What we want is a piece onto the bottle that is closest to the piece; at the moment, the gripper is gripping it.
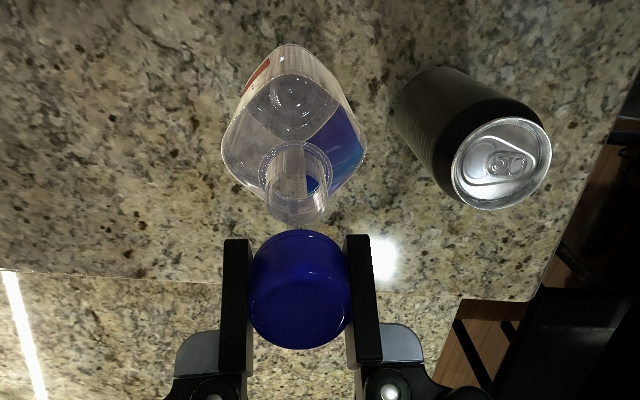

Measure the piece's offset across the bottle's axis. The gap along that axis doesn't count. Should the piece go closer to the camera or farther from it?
Closer
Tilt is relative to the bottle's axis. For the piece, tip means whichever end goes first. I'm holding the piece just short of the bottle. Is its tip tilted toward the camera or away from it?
Away from the camera.
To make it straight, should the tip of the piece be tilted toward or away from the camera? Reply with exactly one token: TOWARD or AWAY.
TOWARD
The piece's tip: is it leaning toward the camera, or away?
away
